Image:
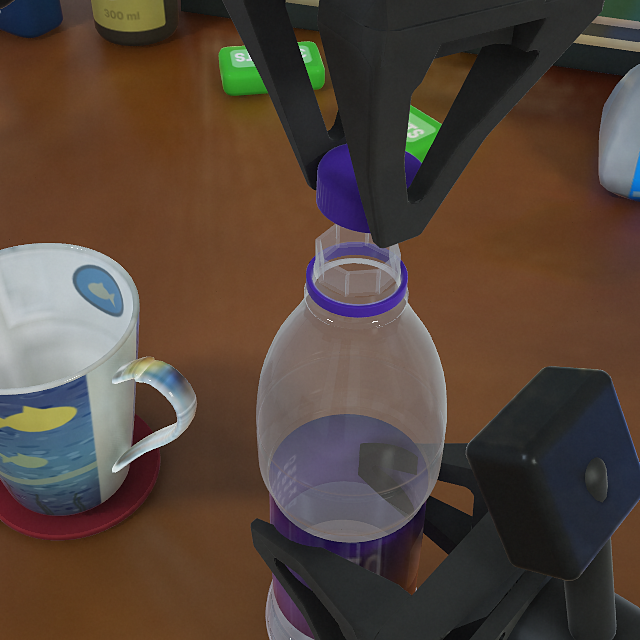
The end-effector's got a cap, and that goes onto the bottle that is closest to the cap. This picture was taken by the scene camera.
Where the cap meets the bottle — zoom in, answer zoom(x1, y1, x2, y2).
zoom(290, 160, 480, 350)
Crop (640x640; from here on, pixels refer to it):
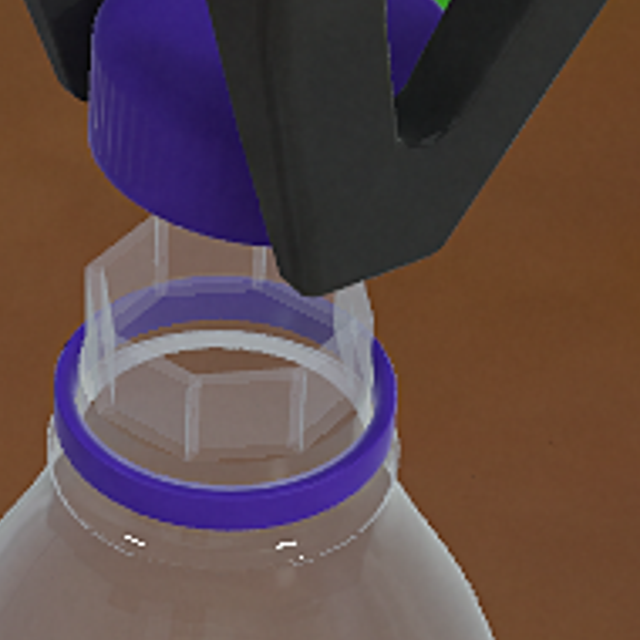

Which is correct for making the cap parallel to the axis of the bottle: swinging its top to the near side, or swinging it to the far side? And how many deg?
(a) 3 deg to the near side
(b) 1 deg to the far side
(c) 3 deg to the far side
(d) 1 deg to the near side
a

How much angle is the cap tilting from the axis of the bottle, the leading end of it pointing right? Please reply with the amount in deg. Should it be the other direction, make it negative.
-4

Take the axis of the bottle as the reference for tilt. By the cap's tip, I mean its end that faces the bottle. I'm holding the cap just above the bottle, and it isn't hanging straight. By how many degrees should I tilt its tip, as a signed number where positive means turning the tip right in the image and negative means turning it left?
4°

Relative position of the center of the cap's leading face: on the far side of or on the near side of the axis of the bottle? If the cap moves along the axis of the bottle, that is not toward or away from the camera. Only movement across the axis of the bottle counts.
Far side
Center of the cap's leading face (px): [266, 145]
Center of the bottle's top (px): [229, 292]
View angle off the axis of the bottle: 51 deg
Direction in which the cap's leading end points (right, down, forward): [-0.08, 0.76, 0.65]
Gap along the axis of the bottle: 10 mm
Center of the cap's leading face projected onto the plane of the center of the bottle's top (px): [260, 243]
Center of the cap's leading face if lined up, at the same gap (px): [234, 193]
